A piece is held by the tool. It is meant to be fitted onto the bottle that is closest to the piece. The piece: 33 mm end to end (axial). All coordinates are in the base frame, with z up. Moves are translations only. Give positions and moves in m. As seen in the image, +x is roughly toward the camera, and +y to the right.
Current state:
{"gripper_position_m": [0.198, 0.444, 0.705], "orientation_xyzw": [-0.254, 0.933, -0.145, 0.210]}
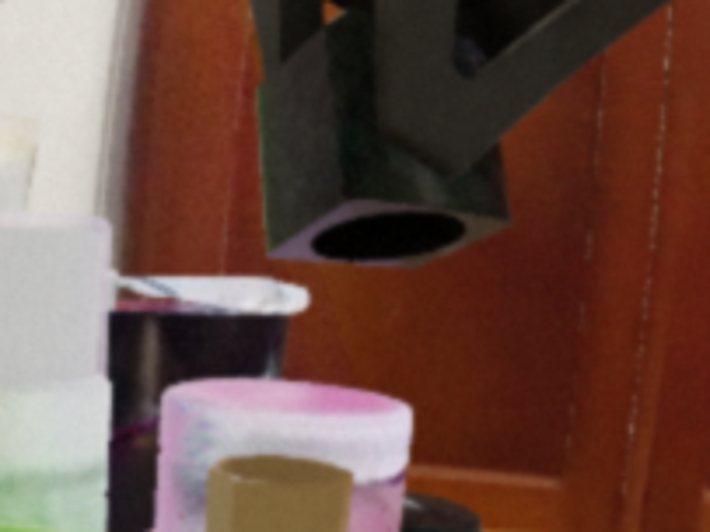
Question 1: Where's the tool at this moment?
[0.198, 0.444, 0.705]
